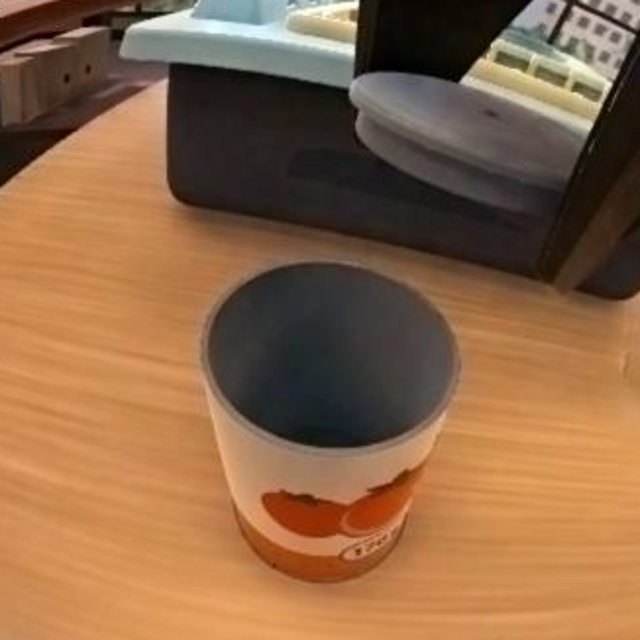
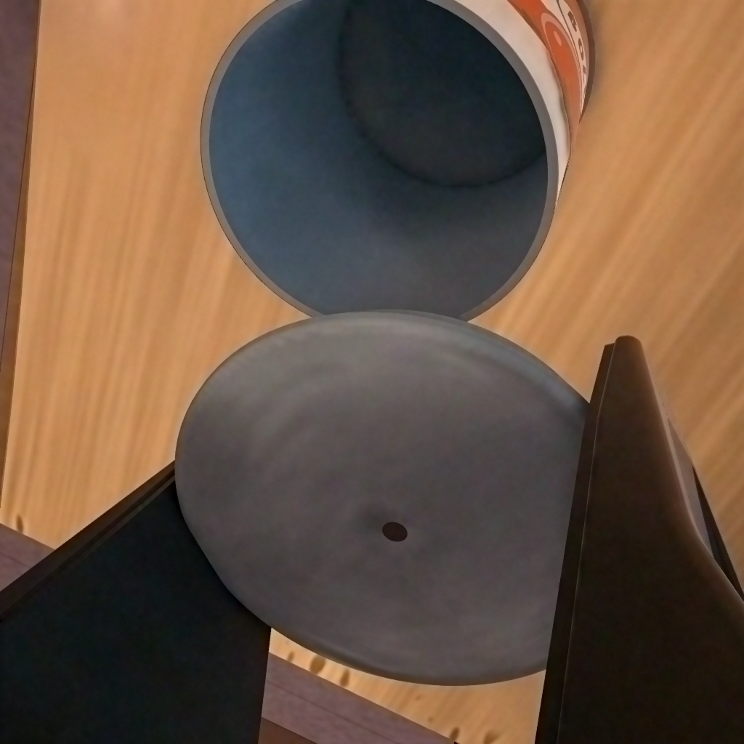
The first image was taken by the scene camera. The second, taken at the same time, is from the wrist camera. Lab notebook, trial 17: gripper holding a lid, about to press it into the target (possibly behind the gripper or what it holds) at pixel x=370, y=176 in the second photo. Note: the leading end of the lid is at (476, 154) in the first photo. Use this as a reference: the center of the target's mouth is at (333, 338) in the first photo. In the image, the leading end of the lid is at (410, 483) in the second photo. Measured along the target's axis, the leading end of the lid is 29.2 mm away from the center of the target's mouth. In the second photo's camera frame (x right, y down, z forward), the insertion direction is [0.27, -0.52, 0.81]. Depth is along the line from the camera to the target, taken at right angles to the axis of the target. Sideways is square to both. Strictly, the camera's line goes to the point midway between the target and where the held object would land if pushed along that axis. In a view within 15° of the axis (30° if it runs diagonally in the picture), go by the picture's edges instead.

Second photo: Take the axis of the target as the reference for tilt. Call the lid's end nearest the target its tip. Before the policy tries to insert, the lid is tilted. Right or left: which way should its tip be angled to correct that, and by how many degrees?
Right, 2 degrees
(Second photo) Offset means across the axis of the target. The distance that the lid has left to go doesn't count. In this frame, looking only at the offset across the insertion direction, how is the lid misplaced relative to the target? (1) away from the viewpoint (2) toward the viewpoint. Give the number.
1
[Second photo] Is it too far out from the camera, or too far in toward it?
Too far out from the camera, 14.7 mm.
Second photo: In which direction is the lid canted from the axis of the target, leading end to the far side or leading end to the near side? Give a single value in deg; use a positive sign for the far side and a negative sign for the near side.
0
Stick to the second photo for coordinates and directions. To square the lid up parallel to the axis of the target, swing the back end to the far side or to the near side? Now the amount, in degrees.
0 degrees
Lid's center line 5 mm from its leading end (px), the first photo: (487, 127)
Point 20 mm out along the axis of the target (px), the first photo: (351, 233)
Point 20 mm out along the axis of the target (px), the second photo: (318, 242)
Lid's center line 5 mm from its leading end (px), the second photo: (400, 515)
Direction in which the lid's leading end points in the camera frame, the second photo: [0.24, -0.54, 0.81]
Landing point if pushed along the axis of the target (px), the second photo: (461, 343)
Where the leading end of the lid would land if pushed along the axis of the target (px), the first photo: (427, 287)
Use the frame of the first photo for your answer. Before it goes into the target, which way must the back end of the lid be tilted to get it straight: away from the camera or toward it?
The back end must be tilted 2° toward the camera.
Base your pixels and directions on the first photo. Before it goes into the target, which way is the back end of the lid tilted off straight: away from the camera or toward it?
The back end is tilted 2° away from the camera.
